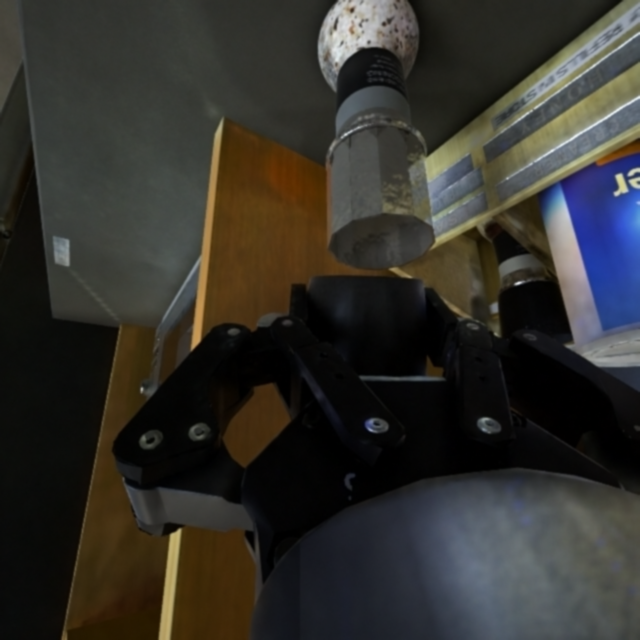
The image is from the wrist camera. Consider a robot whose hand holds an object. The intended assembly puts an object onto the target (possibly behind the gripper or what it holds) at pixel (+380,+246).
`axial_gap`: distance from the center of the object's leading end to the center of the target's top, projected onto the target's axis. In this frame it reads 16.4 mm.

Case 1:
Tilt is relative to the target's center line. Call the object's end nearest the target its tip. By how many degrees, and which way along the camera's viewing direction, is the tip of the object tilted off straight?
23° toward the camera
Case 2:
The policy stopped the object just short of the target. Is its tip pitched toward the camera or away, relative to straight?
Its tip is pitched toward the camera.
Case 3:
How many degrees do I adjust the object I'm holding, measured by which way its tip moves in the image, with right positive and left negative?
-6°
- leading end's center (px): (365, 278)
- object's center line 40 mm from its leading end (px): (362, 364)
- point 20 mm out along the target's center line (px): (384, 284)
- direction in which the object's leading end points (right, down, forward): [0.03, -1.00, -0.08]
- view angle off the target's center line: 59 degrees
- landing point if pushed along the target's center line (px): (363, 246)
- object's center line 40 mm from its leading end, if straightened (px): (370, 364)
